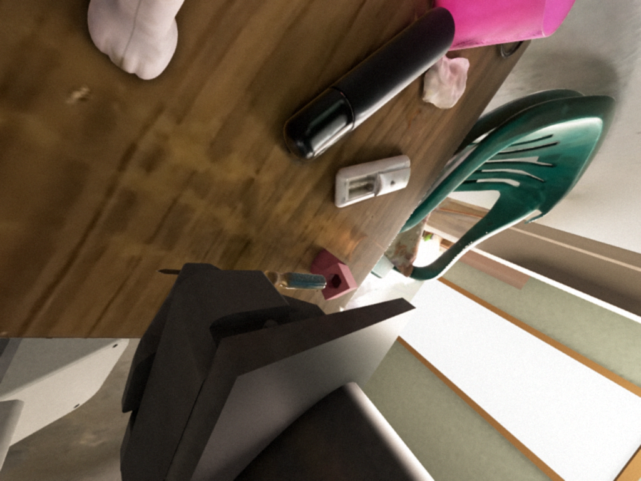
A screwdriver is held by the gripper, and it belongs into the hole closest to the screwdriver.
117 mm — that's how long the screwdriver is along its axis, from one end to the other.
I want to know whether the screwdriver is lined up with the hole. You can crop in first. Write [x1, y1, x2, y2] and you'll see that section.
[280, 240, 380, 340]
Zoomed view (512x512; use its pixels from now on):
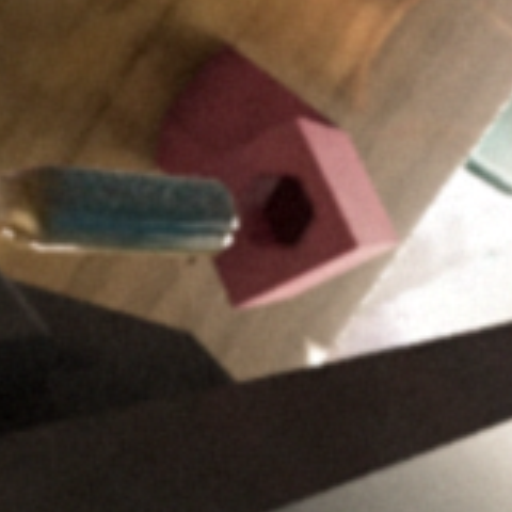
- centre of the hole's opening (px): [274, 210]
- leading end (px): [219, 218]
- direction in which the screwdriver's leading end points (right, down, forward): [0.74, 0.18, 0.64]
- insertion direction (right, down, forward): [0.36, 0.18, 0.91]
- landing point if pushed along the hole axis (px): [263, 218]
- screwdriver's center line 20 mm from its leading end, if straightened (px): [174, 218]
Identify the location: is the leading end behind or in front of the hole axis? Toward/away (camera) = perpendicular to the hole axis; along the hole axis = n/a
behind
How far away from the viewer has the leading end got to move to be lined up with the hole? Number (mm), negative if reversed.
-2.1
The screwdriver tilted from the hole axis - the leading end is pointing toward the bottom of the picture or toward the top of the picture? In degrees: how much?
3° down
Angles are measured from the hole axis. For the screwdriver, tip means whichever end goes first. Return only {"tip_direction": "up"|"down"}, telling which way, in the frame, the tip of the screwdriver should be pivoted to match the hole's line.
{"tip_direction": "up"}
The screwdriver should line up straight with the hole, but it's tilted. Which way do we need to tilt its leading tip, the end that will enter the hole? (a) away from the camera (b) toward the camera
a
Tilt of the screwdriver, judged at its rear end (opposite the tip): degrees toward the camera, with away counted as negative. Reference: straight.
-27°
